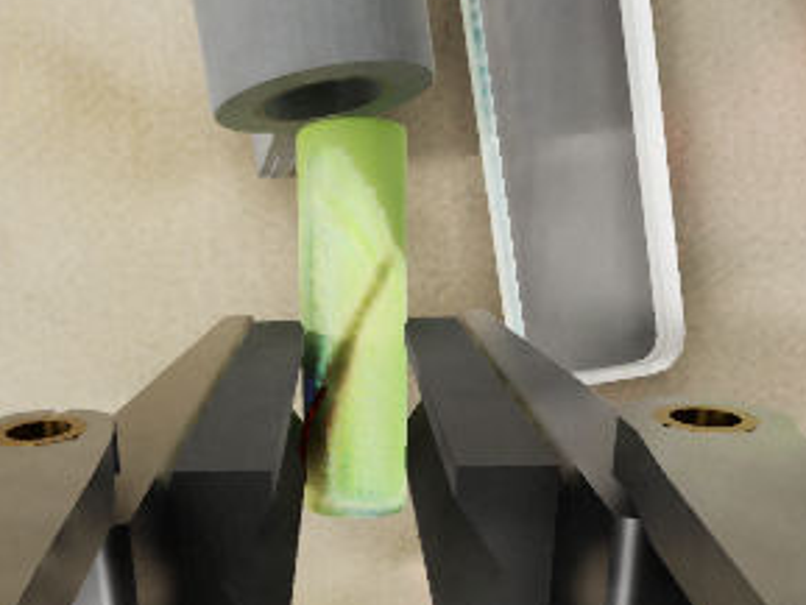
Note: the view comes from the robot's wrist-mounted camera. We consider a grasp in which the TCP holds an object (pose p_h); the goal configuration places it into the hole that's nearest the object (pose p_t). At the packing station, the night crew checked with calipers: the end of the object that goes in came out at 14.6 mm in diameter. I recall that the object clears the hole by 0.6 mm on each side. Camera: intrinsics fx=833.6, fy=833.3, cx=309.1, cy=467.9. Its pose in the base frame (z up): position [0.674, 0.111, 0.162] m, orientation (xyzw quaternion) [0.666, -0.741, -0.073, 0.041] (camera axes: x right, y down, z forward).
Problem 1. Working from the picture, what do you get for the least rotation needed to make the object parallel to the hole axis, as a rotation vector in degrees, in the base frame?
[0, -1, 8]
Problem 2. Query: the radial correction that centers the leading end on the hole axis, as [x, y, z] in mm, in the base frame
[-0.2, 3.2, 4.7]
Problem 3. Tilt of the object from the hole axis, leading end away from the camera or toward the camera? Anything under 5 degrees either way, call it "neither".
neither
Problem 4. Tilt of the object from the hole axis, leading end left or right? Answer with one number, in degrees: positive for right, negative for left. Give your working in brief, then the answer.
Leading end at x=351, y=129
50 mm back along its center line: x=355, y=495
If it were straight, that would be at x=405, y=490
The difference has a component of 49.5 px left
At about 6.98 px/mm, that's 49.5 / 6.98 = 7.1 mm
Its back end leans asin(7.1 / 50) = 8° that way, so its leading end points right
Final answer: +8
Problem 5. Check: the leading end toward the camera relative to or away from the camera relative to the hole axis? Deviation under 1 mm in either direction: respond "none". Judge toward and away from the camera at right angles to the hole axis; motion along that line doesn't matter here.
away
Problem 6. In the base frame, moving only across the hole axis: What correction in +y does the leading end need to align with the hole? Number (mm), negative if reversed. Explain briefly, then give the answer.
Move right ≈ -3.0 mm, along [0.05, -1.00, 0.04]
Move away from the camera ≈ -4.8 mm, along [0.00, -0.04, -1.00]
y: -3.0 × -1.0 + -4.8 × -0.04 = 3.2 mm
Final answer: +3.2
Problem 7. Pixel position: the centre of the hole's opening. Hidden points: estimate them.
x=323, y=100
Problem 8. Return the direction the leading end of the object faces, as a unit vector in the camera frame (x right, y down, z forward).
[-0.02, -0.99, -0.15]
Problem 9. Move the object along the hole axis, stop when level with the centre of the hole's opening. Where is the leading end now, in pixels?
x=348, y=106
